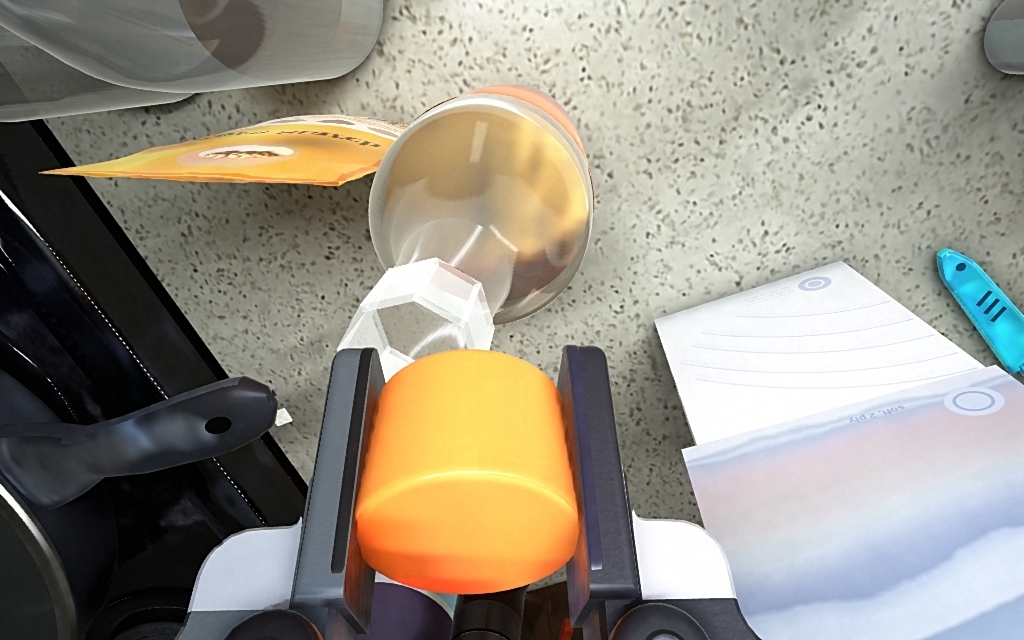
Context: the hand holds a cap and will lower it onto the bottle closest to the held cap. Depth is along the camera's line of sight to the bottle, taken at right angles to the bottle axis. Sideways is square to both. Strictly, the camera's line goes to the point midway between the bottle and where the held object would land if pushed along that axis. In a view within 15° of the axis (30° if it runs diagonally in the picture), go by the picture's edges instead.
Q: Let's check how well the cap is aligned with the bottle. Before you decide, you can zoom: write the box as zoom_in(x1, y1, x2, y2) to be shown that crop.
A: zoom_in(200, 160, 680, 640)
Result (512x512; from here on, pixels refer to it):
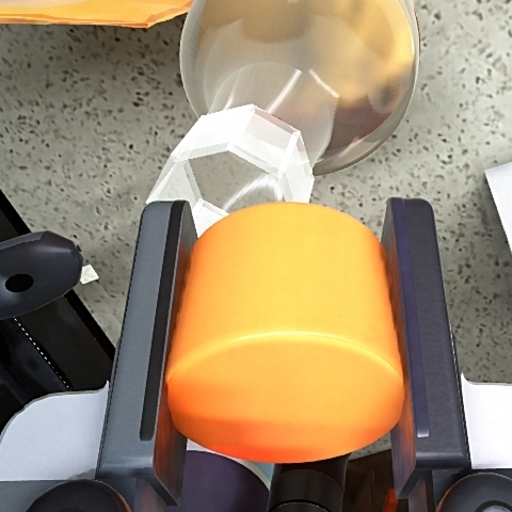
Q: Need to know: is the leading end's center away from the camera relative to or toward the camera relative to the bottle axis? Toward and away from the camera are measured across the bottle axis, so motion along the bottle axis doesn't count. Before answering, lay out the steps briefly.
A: Leading end at [289, 271], bottle at [224, 214]
Gap along the axis ≈ 7.8 mm
Pushed straight on, it lands at [295, 245]
Its miss has a component of 4.6 px away from the camera
Scale that way ≈ 5.29 px/mm
Offset = 4.6 / 5.29 = 0.9 mm
Answer: Away
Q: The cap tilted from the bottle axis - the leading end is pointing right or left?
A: Left
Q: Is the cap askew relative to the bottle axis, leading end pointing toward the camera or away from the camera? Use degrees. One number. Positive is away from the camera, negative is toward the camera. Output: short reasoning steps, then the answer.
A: Leading end at [289, 271]
20 mm back along its center line: [286, 389]
If it were straight, that would be at [266, 358]
The difference has a component of 28.7 px away from the camera
At about 6.16 px/mm, that's 28.7 / 6.16 = 4.7 mm
Its back end leans asin(4.7 / 20) = 14° that way, so its leading end points toward the camera
Answer: -14
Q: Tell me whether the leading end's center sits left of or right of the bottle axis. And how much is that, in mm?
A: Right, 12.6 mm
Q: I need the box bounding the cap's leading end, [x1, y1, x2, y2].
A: [187, 198, 388, 330]
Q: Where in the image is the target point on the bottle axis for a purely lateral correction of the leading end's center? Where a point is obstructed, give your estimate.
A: [212, 238]
